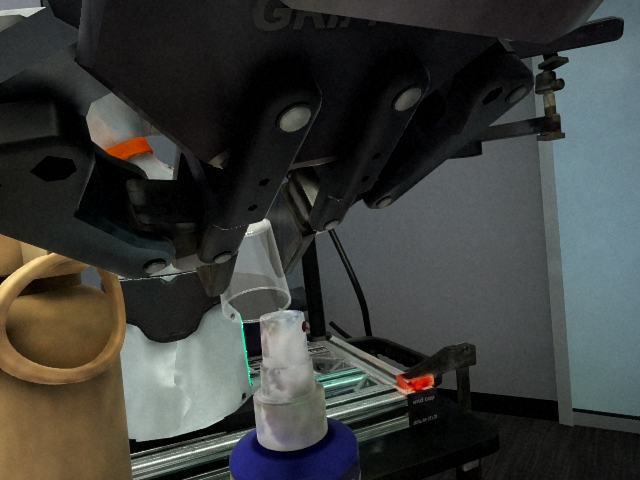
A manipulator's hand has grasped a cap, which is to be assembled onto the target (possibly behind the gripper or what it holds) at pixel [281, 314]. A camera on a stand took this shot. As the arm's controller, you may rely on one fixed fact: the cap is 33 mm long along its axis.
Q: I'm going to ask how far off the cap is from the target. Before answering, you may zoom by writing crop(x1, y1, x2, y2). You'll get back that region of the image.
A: crop(150, 180, 330, 360)
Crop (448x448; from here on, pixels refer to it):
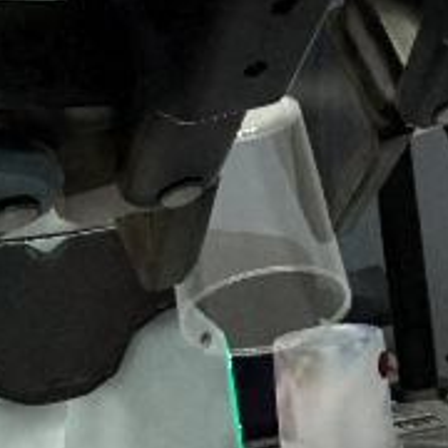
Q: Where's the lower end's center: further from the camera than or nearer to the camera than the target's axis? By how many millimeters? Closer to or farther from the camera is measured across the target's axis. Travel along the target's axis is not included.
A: further, 2.6 mm
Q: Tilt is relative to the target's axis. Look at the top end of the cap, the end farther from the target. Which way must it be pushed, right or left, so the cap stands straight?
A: Right
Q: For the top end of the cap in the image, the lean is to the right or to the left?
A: left
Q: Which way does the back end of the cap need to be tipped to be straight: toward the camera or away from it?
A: The back end needs to be tipped away from the camera.
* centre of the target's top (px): (328, 335)
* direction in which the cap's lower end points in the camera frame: [0.11, 0.93, 0.34]
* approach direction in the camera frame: [0.09, 1.00, 0.03]
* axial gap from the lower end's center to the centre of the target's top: 4.6 mm
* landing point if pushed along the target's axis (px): (268, 339)
